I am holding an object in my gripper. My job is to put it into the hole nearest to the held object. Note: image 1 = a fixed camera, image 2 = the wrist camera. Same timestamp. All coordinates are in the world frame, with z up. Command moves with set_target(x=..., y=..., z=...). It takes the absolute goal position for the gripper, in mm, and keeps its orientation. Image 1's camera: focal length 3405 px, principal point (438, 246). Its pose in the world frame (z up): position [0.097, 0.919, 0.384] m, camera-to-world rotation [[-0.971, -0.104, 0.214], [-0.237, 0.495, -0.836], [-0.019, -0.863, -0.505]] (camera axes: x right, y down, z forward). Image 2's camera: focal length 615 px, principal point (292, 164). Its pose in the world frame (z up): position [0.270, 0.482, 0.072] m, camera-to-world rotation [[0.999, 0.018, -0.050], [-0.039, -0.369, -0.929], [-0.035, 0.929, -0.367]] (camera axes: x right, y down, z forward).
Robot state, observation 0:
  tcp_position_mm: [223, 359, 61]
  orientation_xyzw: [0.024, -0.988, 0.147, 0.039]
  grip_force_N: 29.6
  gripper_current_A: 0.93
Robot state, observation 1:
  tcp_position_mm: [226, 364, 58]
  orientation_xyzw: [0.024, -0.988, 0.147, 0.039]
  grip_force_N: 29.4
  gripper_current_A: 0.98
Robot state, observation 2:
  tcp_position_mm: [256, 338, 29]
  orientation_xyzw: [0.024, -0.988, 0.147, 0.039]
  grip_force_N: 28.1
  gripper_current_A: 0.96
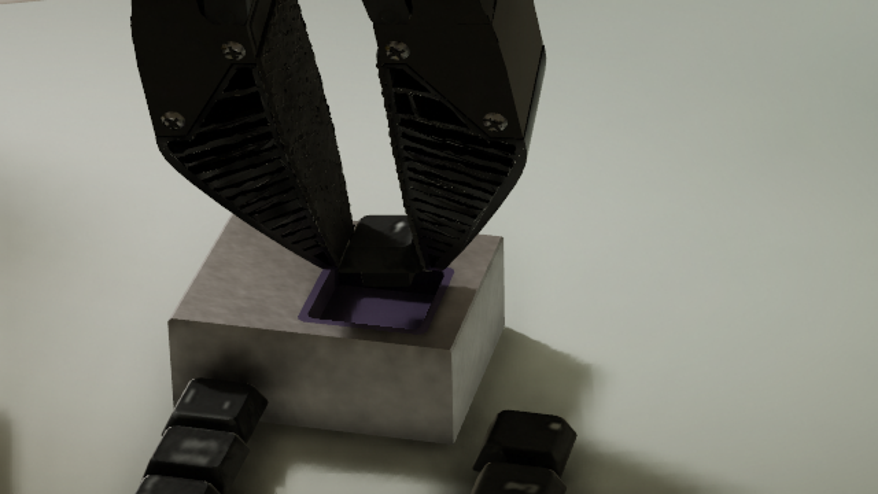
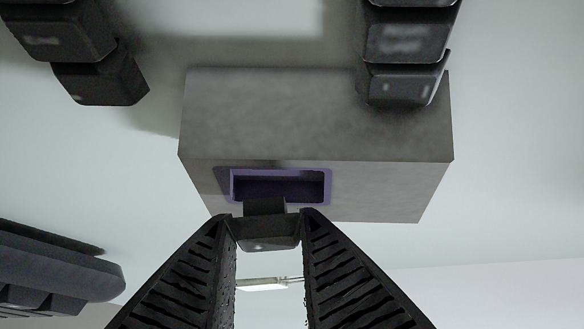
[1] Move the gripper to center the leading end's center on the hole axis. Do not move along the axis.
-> set_target(x=258, y=341, z=29)

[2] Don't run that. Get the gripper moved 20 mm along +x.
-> set_target(x=276, y=338, z=29)

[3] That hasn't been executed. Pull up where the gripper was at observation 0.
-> [223, 359, 61]
